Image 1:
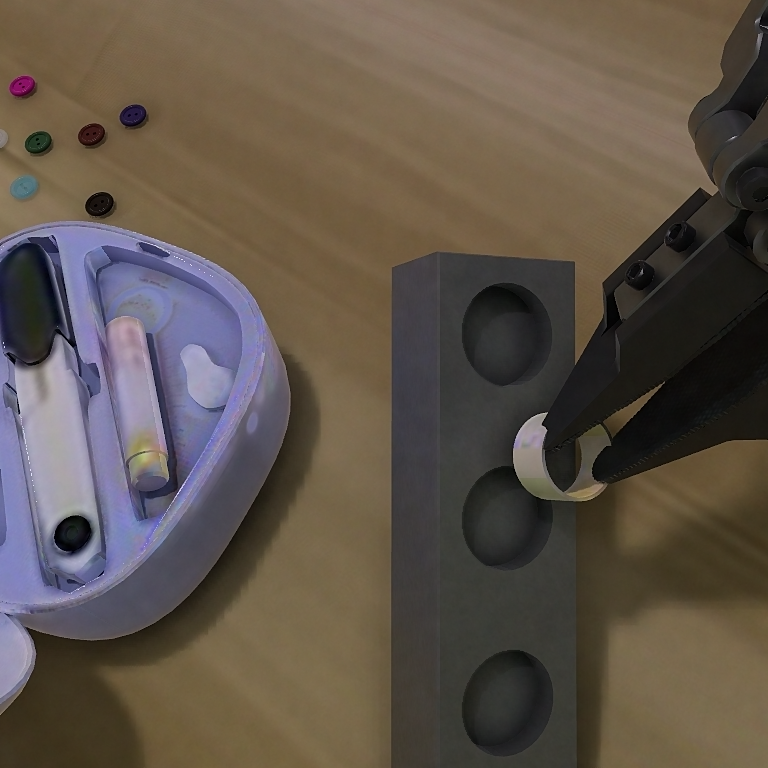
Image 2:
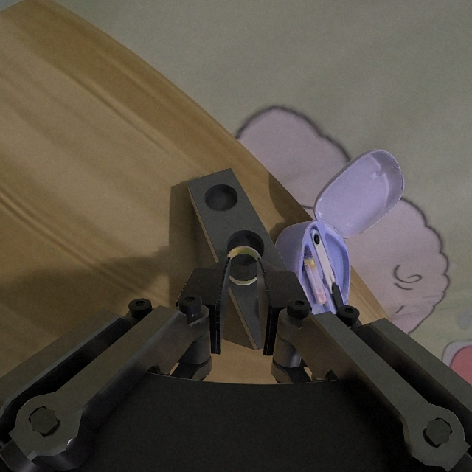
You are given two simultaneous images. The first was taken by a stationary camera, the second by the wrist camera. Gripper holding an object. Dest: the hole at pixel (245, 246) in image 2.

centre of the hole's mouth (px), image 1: [508, 518]
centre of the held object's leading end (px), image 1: [549, 456]
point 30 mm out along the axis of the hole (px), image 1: [586, 535]
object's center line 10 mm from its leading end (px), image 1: [576, 455]
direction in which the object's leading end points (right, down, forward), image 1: [-0.43, 0.08, 0.90]
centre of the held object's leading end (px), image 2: [243, 268]
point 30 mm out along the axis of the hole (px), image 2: [247, 221]
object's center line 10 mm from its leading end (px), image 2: [243, 263]
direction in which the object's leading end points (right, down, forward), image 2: [0.01, 0.39, 0.92]
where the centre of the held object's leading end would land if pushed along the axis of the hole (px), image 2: [243, 271]
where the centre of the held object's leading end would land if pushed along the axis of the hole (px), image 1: [537, 454]

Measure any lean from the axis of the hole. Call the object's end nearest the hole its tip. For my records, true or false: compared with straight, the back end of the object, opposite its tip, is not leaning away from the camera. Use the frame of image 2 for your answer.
True

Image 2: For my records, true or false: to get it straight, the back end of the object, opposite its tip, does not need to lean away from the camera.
False

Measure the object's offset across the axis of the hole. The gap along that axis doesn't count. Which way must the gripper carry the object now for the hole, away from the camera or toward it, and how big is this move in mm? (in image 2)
Away from the camera, 16.2 mm.

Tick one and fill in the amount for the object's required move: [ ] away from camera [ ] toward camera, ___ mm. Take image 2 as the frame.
Away from camera, 16.2 mm
